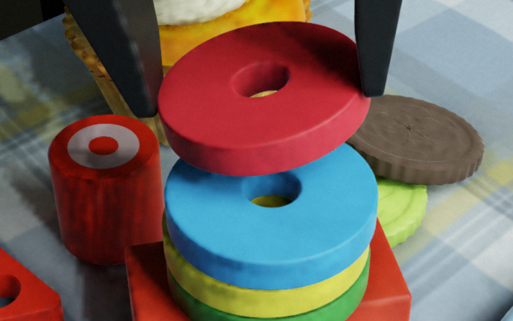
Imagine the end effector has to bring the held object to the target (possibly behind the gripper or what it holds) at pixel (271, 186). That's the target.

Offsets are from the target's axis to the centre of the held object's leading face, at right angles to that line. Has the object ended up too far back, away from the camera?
Yes
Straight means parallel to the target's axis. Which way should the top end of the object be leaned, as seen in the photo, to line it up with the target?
Right
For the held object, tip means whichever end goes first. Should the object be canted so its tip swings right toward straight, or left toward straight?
Left
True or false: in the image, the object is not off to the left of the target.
False
